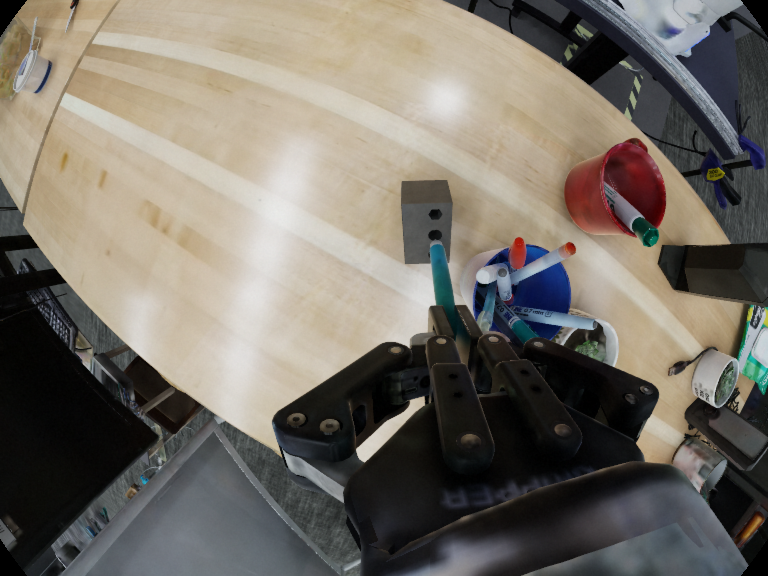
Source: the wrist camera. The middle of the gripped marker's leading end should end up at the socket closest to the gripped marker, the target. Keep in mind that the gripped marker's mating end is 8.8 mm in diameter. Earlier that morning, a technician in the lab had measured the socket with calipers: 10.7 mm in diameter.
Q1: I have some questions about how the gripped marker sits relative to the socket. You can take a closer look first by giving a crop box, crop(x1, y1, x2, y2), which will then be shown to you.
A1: crop(380, 190, 480, 290)
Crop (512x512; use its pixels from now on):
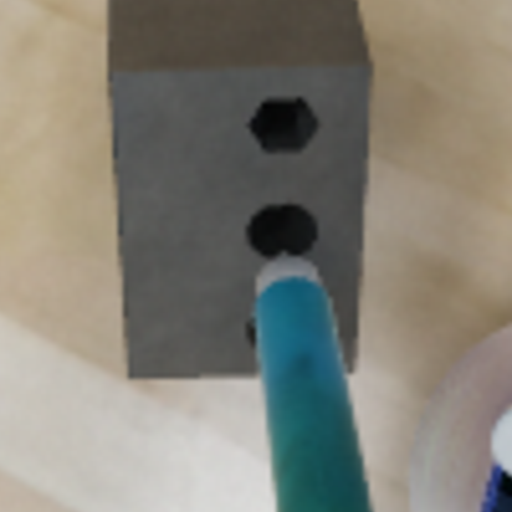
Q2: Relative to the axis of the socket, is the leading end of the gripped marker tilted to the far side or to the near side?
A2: Far side
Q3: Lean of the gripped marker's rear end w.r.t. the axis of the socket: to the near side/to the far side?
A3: Near side
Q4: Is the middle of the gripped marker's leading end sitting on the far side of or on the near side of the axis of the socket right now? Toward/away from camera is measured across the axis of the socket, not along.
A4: Near side
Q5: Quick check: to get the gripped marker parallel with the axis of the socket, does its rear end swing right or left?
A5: Left
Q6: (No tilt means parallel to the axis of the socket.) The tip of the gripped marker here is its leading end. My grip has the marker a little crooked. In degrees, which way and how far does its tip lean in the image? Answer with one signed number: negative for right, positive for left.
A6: 1.7°
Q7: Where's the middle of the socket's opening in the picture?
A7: [282, 232]
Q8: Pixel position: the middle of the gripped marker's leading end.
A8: [283, 254]
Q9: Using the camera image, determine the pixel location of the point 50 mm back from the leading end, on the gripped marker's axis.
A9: [318, 469]
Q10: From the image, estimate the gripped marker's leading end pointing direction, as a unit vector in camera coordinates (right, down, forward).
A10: [0.05, -0.63, 0.78]
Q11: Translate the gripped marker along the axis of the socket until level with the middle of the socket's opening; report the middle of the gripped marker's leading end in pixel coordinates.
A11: [279, 215]
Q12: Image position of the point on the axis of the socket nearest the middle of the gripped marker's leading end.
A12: [287, 272]
